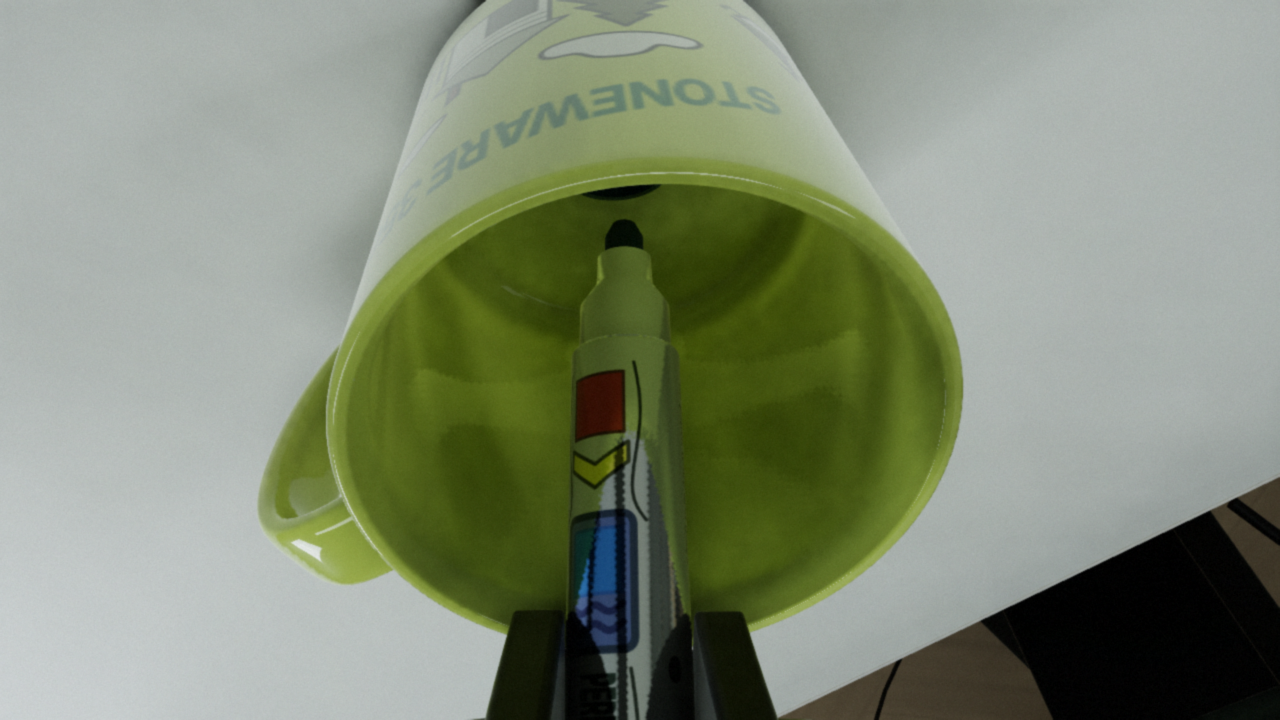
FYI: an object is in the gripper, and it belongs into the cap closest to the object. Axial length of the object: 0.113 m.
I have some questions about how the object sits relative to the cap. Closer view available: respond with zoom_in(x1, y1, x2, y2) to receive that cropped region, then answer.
zoom_in(430, 90, 730, 390)
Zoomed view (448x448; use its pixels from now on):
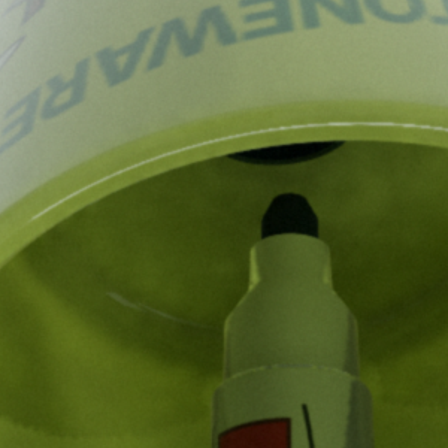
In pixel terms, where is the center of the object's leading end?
(289, 196)
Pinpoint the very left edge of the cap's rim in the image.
(215, 133)
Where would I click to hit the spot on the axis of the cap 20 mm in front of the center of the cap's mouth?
(292, 284)
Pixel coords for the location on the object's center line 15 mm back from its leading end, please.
(290, 315)
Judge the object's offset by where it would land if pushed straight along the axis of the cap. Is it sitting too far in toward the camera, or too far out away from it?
Too far in toward the camera
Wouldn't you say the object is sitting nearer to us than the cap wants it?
Yes
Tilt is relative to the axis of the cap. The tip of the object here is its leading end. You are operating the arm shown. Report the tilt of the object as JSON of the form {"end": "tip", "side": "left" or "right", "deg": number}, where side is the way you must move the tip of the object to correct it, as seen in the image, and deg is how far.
{"end": "tip", "side": "left", "deg": 3}
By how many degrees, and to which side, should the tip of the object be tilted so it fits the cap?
3° to the left
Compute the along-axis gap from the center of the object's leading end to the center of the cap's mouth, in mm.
10.6
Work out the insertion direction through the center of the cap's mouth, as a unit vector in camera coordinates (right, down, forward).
[-0.08, -0.94, 0.33]
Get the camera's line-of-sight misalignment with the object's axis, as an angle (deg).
59
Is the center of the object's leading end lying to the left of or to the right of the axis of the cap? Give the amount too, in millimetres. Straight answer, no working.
0.4 mm right
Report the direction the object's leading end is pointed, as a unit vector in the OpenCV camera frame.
[-0.02, -0.92, 0.39]
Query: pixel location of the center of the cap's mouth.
(280, 128)
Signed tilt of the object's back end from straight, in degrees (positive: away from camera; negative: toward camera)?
-4°
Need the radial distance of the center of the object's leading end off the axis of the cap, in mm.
3.4
